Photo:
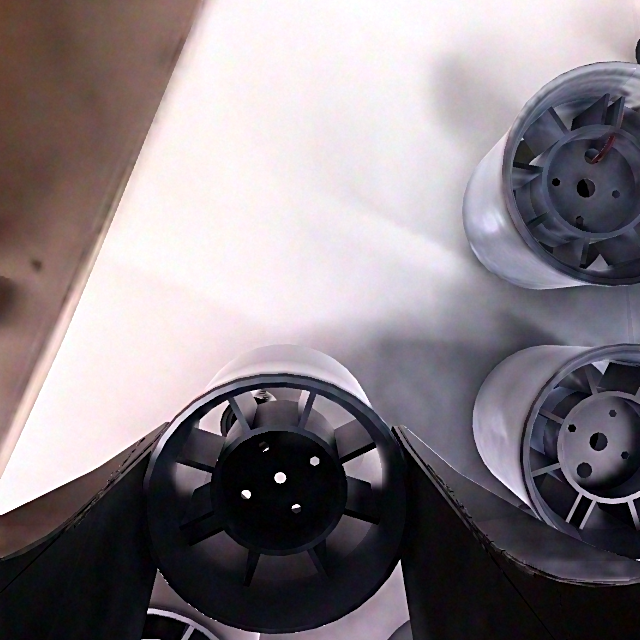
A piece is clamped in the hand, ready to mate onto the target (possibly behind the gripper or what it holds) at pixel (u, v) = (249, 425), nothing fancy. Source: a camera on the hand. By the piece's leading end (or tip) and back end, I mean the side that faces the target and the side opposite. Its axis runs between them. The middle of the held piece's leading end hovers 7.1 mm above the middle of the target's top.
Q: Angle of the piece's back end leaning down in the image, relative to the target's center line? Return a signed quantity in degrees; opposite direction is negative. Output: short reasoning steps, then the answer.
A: Leading end at [284, 431]
50 mm back along its center line: [277, 508]
If it were straight, that would be at [273, 481]
The difference has a component of 27.4 px down in the image
At about 4.84 px/mm, that's 27.4 / 4.84 = 5.7 mm
Its back end leans asin(5.7 / 50) = 7° that way, so its leading end points up in the image
So: 7

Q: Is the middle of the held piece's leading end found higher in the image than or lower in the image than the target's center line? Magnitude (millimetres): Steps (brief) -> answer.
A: Leading end at [284, 431], target at [249, 425]
Gap along the axis ≈ 7.1 mm
Pushed straight on, it lands at [285, 427]
Its miss has a component of 1.5 px down in the image
Scale that way ≈ 3.28 px/mm
Offset = 1.5 / 3.28 = 0.5 mm
So: Lower, 0.5 mm

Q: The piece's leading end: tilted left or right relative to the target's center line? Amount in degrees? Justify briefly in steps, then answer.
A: Leading end at [284, 431]
50 mm back along its center line: [277, 508]
If it were straight, that would be at [273, 481]
The difference has a component of 3.7 px right
At about 4.86 px/mm, that's 3.7 / 4.86 = 0.8 mm
Its back end leans asin(0.8 / 50) = 1° that way, so its leading end points left
So: Left, 1°

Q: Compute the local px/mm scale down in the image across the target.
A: 3.3

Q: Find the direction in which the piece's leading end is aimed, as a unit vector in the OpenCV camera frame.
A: [-0.03, -0.12, 0.99]

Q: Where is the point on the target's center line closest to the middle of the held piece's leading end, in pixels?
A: [246, 430]
